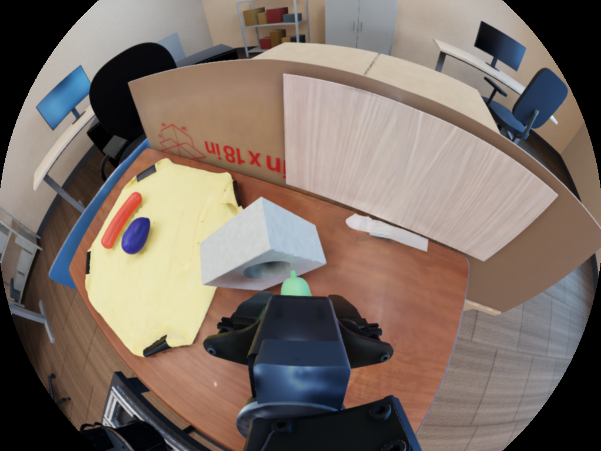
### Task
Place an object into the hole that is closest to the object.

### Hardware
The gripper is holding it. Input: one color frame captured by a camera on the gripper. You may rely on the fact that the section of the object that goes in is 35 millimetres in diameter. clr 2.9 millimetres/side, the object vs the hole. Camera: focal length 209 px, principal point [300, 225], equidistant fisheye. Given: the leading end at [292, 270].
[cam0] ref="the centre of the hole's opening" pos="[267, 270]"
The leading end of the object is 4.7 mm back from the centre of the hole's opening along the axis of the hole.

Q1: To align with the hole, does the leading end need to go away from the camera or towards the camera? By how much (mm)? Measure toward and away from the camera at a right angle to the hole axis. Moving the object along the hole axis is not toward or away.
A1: Can't tell exactly from this view: somewhere between 2.0 mm towards and 10.0 mm away. A closer look or another angle would help.

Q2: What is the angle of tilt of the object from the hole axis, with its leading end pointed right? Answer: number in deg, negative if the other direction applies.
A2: 7

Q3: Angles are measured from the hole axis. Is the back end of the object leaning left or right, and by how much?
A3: Left, 7°

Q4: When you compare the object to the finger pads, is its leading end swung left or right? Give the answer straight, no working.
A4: Left

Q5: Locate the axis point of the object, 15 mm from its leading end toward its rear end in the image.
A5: [294, 289]

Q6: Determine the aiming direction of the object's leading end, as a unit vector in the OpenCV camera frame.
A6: [-0.11, -0.86, 0.50]

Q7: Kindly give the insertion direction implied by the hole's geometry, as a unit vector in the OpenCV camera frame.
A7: [-0.23, -0.85, 0.46]

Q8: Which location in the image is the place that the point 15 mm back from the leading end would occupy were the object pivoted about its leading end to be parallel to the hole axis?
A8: [297, 288]

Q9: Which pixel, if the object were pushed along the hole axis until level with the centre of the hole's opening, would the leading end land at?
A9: [291, 264]
